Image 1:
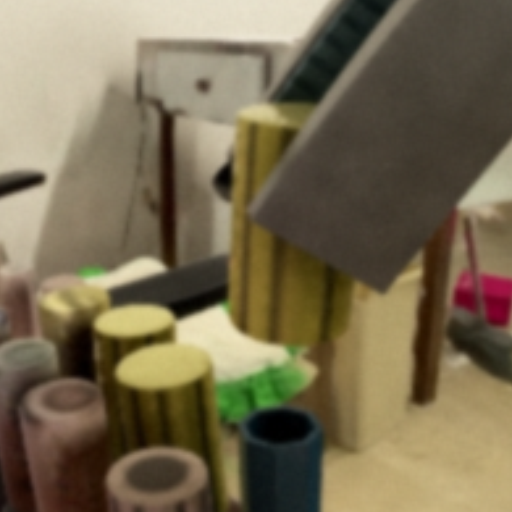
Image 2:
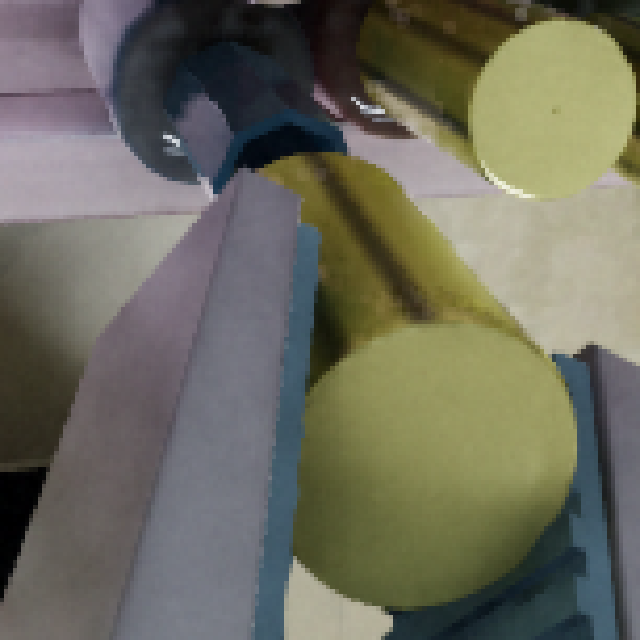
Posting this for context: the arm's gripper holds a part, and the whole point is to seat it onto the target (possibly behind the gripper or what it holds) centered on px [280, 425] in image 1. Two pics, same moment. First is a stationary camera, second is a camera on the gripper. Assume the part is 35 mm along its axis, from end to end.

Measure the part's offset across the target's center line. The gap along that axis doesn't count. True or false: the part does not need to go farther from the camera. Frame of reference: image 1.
False
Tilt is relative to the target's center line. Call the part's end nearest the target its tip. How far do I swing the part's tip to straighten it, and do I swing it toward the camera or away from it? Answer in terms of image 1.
4°, toward the camera
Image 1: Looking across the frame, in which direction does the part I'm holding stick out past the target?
To the right.
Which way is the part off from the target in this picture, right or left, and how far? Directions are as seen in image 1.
Right, 1.6 mm
